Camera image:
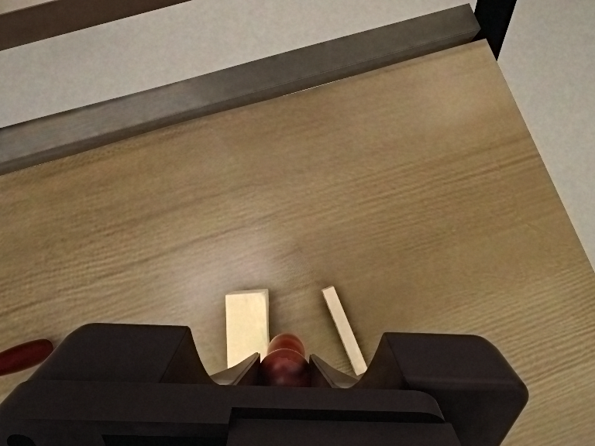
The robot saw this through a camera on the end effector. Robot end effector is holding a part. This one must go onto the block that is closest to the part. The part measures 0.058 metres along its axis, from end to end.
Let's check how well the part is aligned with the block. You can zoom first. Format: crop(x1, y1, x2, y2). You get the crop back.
crop(210, 250, 400, 440)
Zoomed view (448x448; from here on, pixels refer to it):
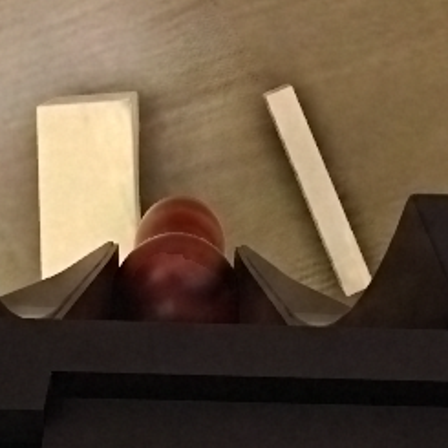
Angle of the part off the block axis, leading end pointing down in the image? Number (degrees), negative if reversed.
1
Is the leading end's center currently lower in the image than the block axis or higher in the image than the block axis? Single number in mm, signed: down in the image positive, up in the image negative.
5
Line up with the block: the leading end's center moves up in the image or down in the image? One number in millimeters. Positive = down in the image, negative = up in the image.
-5
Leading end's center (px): (180, 240)
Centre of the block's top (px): (87, 207)
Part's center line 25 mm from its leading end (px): (178, 270)
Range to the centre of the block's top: 22.1 cm
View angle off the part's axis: 15°
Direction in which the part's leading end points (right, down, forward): [-0.02, 0.16, 0.99]
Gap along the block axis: 16 mm
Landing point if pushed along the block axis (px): (180, 224)
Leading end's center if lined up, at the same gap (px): (79, 222)
